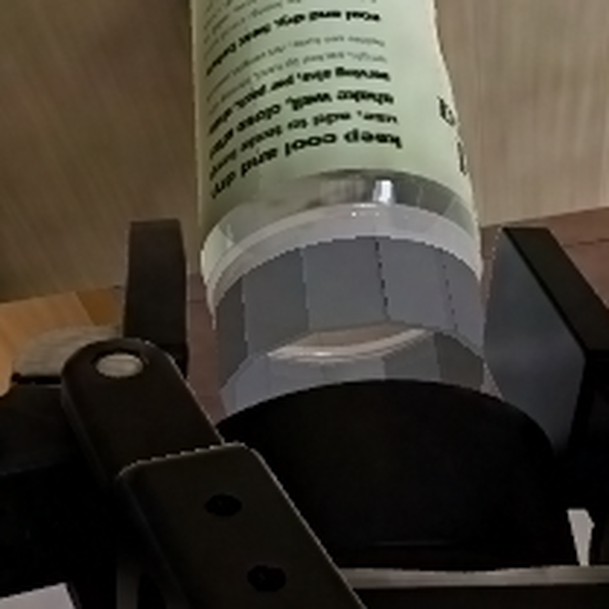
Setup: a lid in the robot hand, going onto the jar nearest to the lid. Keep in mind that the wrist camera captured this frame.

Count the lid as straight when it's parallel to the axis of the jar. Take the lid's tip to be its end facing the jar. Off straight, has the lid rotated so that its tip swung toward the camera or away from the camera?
Away from the camera

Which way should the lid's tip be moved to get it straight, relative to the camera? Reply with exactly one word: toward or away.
toward

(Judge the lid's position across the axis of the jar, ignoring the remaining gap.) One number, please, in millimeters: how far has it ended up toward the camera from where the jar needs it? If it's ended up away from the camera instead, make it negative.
+27 mm

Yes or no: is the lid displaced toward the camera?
Yes

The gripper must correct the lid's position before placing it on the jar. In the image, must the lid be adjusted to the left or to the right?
To the right

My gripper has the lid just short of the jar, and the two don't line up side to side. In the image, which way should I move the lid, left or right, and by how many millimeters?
Right, 2 mm

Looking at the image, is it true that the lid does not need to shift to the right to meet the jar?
No
